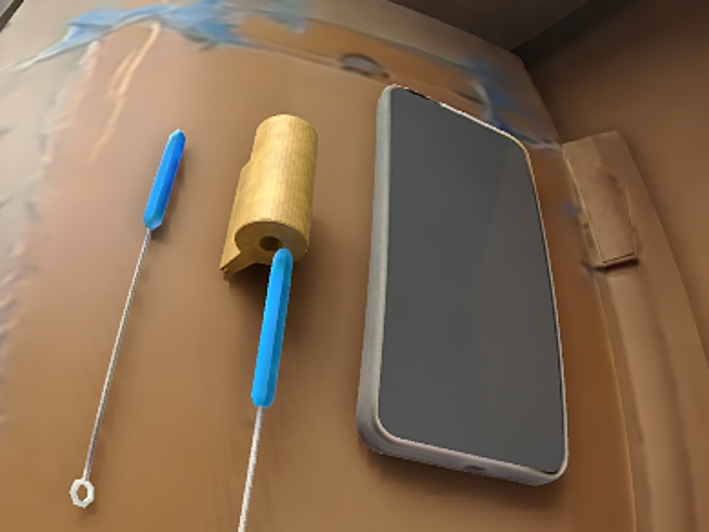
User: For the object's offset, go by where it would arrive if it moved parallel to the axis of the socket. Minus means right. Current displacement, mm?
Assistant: -4 mm
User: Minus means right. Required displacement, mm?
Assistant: 4 mm
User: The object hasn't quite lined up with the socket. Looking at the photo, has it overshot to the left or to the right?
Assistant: It has overshot to the right.
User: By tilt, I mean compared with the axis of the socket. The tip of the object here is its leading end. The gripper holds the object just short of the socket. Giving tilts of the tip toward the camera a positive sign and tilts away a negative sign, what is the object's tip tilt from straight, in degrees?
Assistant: +5°
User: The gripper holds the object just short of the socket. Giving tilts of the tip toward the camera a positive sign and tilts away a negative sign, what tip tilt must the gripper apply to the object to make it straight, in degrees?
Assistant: -5°
